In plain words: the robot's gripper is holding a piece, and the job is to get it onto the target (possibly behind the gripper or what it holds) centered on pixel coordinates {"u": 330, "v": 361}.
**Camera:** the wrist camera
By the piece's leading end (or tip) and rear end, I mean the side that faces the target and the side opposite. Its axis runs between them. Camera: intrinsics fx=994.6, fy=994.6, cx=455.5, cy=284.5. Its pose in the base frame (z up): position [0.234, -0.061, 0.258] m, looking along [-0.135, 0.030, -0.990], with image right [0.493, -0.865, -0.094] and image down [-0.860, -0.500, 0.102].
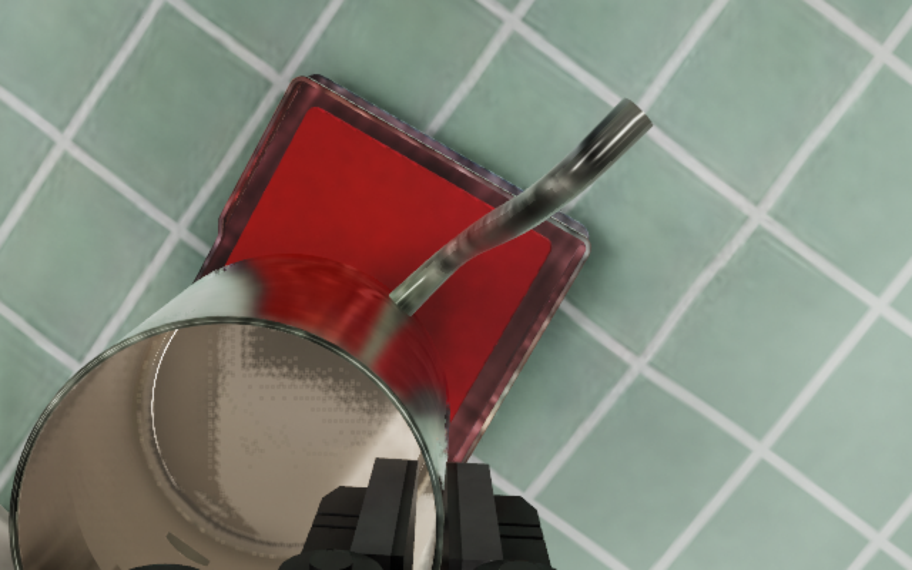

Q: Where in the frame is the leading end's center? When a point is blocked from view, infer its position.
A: (292, 408)
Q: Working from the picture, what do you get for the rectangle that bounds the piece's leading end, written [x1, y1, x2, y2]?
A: [141, 258, 442, 553]
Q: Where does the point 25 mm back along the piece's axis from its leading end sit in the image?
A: (278, 436)
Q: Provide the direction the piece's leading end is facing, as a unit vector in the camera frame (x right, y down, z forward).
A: [-0.04, -0.10, 0.99]
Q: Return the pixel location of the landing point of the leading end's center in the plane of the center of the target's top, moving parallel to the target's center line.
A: (320, 383)
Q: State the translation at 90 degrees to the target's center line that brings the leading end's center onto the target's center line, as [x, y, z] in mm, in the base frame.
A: [6.3, 0.6, 0.0]
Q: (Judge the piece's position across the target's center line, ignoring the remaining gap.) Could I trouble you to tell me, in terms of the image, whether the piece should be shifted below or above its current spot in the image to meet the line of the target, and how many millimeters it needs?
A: Above, 5.8 mm
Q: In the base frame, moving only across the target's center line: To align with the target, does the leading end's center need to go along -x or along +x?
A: +x
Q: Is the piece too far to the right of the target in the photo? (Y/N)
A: N
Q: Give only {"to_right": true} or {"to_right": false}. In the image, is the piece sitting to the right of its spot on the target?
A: {"to_right": false}
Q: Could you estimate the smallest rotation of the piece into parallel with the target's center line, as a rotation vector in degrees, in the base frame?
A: [-7, -4, 0]
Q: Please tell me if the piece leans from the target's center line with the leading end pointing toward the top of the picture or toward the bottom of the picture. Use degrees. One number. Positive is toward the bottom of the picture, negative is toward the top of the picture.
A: 0
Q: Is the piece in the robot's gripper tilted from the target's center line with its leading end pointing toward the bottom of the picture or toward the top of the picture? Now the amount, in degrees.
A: 0°
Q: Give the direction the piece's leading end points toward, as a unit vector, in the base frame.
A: [-0.07, 0.12, -0.99]
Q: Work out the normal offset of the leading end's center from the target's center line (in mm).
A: 6.3
